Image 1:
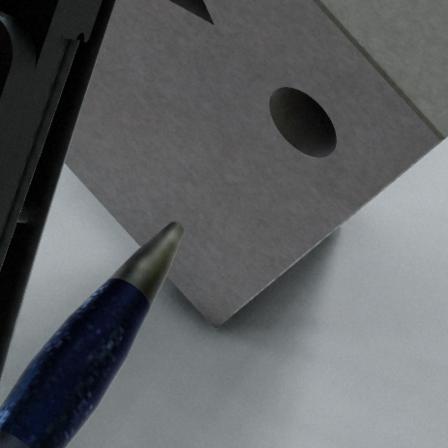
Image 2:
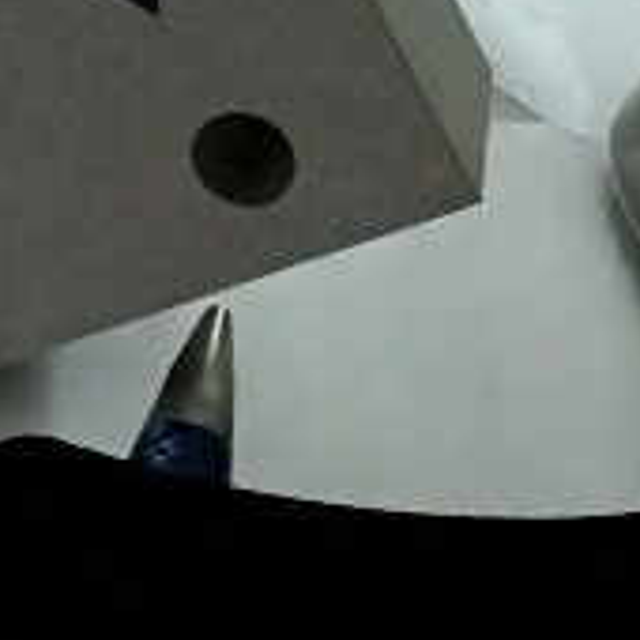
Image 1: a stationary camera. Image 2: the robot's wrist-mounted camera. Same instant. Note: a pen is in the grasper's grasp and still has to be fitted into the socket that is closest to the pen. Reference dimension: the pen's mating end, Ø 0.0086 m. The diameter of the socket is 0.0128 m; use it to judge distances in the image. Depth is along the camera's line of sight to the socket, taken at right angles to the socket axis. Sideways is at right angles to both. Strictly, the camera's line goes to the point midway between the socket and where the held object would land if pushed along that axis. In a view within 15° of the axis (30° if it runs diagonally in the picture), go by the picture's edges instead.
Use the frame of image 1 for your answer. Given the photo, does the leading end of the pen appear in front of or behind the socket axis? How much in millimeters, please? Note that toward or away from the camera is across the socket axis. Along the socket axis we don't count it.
7.7 mm in front
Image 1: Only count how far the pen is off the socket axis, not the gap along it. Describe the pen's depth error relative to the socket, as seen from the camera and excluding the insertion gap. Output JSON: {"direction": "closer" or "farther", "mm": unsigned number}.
{"direction": "closer", "mm": 7.7}
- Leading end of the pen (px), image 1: (177, 227)
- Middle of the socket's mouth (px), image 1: (302, 122)
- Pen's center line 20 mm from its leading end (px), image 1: (106, 325)
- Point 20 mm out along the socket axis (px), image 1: (221, 196)
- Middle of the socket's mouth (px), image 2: (243, 160)
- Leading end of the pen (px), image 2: (218, 314)
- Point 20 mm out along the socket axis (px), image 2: (196, 256)
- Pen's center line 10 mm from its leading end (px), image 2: (195, 407)
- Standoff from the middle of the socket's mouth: 34.3 mm
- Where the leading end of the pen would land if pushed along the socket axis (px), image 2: (294, 132)
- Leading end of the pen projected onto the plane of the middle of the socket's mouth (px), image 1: (320, 97)
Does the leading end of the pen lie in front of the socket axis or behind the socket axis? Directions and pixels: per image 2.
In front
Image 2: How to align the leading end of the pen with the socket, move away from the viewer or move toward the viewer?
Away
